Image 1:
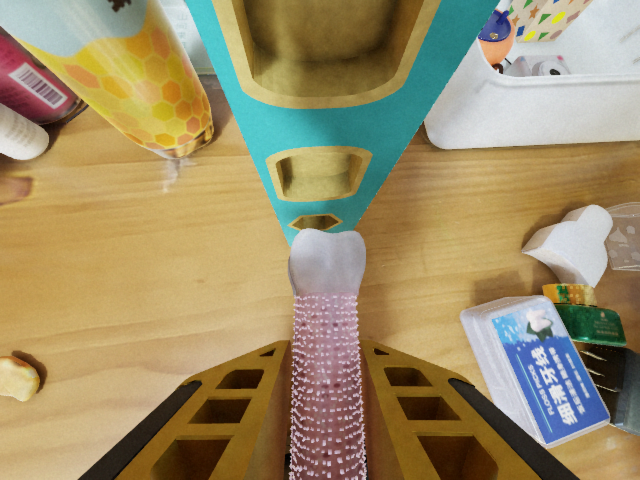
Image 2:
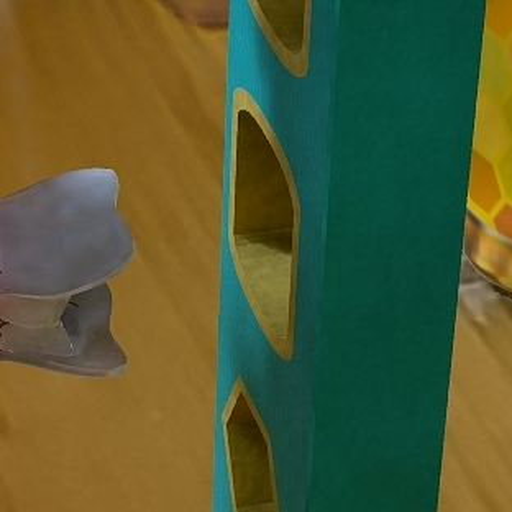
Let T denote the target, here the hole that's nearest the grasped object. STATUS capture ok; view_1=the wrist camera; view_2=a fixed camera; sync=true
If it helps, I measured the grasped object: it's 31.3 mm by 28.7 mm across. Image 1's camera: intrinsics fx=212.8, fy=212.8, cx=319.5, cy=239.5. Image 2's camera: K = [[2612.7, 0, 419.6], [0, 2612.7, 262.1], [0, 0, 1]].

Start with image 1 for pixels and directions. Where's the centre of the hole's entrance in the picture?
(318, 179)
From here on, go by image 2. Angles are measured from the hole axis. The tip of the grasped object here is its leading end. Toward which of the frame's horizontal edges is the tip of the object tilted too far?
Toward the bottom edge
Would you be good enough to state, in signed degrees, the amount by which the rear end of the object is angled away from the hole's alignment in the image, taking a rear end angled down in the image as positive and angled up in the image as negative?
-3°
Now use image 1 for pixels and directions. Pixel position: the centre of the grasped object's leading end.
(323, 239)
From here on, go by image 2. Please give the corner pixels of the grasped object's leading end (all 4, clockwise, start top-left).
(115, 160), (138, 247), (129, 380), (108, 292)
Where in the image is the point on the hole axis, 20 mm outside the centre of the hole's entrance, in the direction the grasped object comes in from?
(152, 238)
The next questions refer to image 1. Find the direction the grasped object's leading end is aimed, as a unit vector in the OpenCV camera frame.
[-0.01, -0.96, 0.27]
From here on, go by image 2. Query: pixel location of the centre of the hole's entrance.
(262, 223)
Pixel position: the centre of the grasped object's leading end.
(122, 270)
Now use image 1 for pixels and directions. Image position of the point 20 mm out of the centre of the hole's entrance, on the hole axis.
(322, 223)
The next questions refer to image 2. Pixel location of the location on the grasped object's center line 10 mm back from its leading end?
(65, 275)
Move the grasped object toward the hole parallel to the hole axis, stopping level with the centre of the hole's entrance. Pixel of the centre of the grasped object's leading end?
(261, 251)
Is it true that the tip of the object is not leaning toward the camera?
No
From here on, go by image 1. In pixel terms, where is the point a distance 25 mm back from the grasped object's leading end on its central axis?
(323, 300)
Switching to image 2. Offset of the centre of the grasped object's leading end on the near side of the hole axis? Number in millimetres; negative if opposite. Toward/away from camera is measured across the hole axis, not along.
-3
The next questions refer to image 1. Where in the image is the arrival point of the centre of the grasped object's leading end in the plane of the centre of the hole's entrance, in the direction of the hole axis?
(318, 186)
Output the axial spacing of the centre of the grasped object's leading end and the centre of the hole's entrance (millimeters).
25 mm
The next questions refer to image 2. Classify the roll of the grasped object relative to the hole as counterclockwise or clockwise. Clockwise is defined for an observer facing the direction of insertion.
Clockwise
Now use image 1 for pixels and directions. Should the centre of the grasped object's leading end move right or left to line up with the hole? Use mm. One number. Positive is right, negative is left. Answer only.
0
